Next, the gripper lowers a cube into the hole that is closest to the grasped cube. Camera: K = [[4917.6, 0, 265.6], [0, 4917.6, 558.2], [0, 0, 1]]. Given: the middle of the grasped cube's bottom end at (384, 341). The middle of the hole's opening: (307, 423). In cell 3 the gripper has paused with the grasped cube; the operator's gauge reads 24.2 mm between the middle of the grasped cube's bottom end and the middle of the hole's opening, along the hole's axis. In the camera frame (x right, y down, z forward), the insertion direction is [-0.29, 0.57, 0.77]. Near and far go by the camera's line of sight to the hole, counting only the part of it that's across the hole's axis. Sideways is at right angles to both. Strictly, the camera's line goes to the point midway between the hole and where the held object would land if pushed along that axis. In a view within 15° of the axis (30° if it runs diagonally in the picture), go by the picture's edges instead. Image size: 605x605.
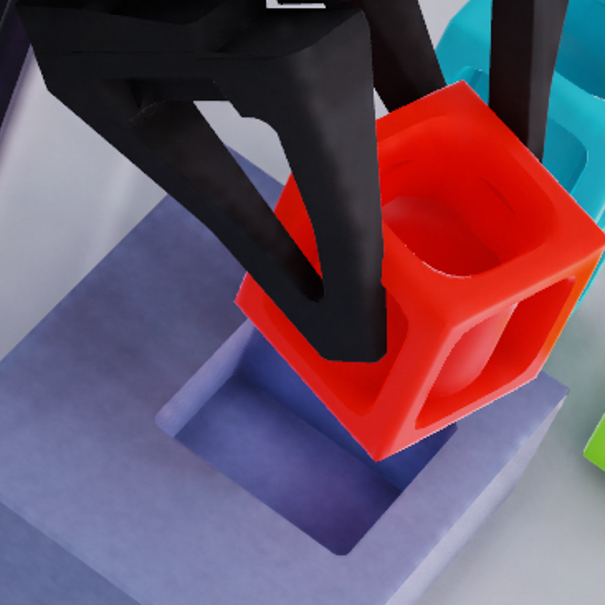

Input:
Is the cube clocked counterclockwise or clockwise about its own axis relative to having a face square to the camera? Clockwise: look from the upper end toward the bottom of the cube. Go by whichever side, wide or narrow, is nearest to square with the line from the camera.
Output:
clockwise
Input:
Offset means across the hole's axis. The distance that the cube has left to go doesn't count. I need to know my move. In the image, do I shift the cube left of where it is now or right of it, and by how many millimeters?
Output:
Left of it, 6.2 mm
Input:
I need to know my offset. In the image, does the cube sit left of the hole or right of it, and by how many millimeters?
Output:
Right of it, 6.2 mm
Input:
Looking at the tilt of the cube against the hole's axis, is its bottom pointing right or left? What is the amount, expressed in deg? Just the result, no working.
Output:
1° right
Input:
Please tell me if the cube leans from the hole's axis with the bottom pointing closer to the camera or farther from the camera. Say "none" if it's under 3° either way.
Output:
none
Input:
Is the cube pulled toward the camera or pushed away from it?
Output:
pushed
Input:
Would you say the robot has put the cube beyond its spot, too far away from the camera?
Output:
Yes
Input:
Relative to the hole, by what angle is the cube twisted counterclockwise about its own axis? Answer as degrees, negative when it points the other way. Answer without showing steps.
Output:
-17
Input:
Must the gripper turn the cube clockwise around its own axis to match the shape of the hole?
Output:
no
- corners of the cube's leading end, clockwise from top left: (228, 302), (394, 220), (538, 380), (374, 467)
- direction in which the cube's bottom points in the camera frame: [-0.28, 0.57, 0.77]
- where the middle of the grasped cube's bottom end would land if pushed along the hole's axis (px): (346, 416)
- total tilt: 1°
